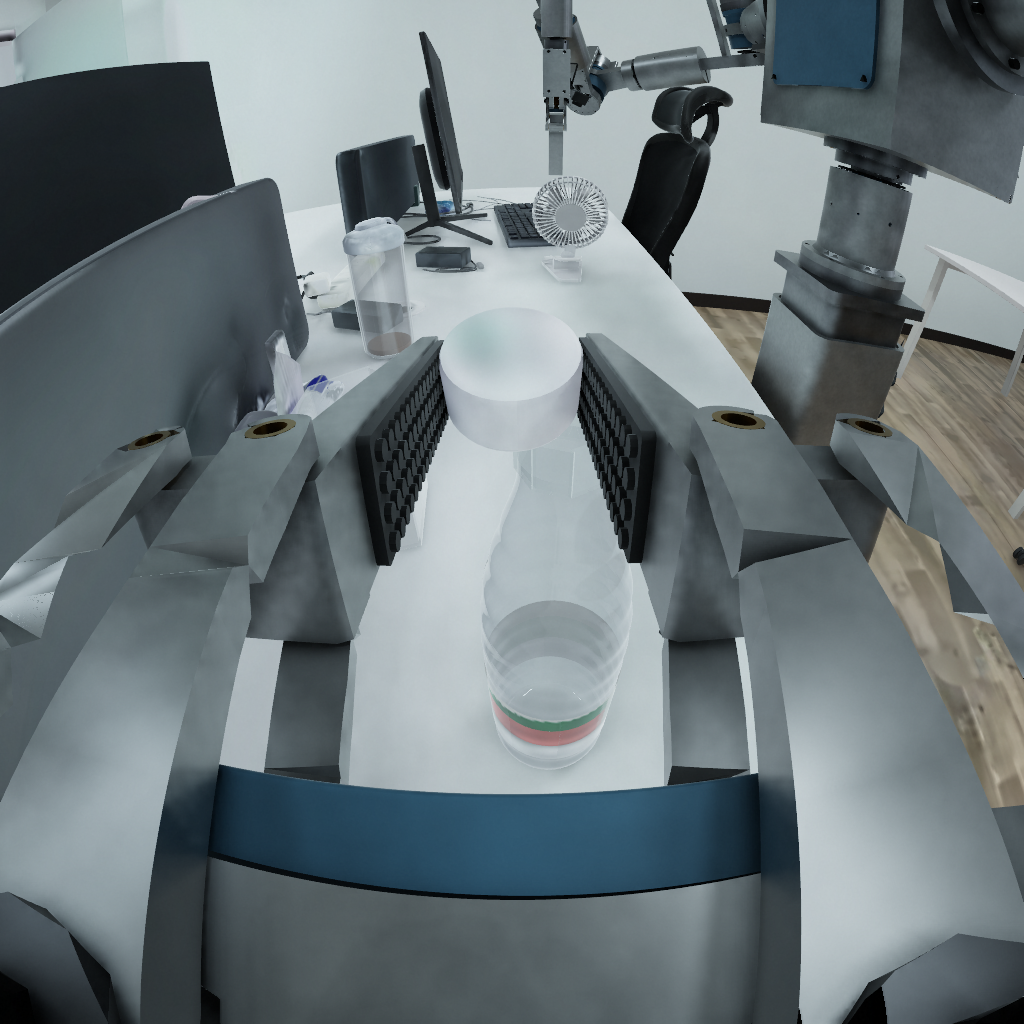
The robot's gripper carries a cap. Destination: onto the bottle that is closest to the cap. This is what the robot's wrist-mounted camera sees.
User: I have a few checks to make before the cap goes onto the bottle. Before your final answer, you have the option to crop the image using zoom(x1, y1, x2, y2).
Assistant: zoom(360, 200, 670, 510)
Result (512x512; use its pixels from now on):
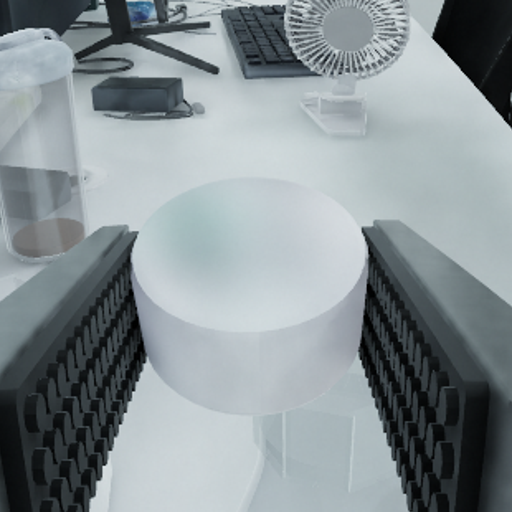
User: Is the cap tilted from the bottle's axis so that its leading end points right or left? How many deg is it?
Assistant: 1° left
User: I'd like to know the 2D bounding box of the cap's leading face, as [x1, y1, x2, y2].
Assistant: [147, 263, 358, 420]
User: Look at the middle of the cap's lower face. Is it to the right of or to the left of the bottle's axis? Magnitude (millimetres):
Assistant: 13.5 mm left
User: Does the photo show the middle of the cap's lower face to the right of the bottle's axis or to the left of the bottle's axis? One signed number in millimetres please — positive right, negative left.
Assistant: -13.5
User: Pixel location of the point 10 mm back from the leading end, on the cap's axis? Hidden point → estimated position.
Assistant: (250, 289)
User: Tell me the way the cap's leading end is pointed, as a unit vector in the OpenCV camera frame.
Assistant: [0.03, 0.50, 0.87]
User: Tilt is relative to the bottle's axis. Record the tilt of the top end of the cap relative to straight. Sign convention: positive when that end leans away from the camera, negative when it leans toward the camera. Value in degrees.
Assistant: -16°
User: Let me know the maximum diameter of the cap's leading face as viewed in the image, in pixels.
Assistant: 212
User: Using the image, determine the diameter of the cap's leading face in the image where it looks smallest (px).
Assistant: 156
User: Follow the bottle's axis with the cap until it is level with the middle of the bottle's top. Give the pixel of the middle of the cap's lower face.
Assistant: (253, 366)
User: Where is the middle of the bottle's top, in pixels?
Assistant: (338, 363)
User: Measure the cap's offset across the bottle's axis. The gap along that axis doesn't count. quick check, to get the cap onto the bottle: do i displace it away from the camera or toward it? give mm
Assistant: away from the camera, 1.0 mm
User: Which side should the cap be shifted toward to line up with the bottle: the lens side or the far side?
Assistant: the far side
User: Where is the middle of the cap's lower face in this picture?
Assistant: (252, 335)
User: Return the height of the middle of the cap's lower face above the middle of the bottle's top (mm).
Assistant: 5.8
